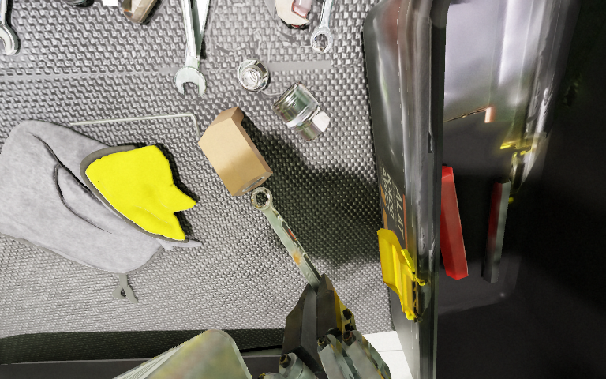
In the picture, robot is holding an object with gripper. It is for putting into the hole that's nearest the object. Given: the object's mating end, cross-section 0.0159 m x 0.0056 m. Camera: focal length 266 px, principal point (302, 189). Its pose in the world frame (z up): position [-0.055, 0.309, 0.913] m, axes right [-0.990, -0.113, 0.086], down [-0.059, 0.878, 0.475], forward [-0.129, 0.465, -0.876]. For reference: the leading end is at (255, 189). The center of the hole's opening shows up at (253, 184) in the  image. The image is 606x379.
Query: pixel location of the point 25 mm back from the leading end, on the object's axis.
(274, 218)
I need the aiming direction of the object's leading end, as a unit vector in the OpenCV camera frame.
[-0.54, -0.83, 0.12]
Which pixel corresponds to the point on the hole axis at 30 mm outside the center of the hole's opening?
(276, 219)
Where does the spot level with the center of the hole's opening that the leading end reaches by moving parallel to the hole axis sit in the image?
(252, 185)
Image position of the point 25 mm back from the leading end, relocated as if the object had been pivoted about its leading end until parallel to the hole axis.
(274, 218)
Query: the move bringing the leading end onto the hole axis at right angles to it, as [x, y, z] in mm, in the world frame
[-0.4, -1.8, 1.6]
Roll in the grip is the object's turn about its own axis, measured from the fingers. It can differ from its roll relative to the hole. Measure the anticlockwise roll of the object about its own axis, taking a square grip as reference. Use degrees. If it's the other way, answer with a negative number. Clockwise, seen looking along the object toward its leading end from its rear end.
3
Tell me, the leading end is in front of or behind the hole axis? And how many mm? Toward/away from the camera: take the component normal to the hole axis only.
Hard to tell from this view: somewhere between 3.0 mm in front and 11.0 mm behind. I'd look again from closer, or from another side.
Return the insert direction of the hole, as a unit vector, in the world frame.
[0.59, -0.62, -0.52]
